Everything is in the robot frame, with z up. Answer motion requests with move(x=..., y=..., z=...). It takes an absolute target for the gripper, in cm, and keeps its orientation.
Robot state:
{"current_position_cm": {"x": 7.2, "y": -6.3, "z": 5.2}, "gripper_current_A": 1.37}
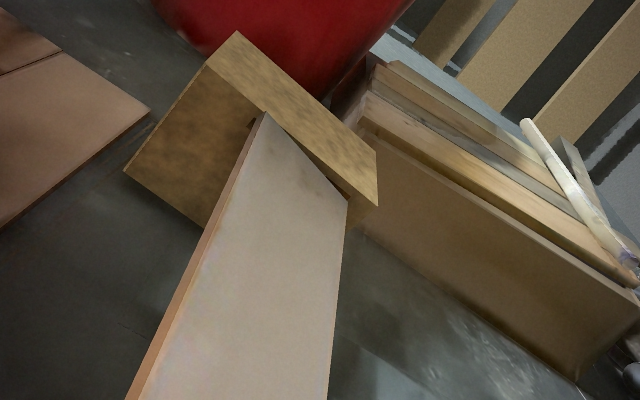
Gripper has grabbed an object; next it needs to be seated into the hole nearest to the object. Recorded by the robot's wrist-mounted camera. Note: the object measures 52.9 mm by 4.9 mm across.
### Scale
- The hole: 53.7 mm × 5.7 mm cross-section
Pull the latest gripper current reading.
1.37 A
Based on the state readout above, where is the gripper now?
{"x": 7.2, "y": -6.3, "z": 5.2}
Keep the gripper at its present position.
move(x=7.2, y=-6.3, z=5.2)
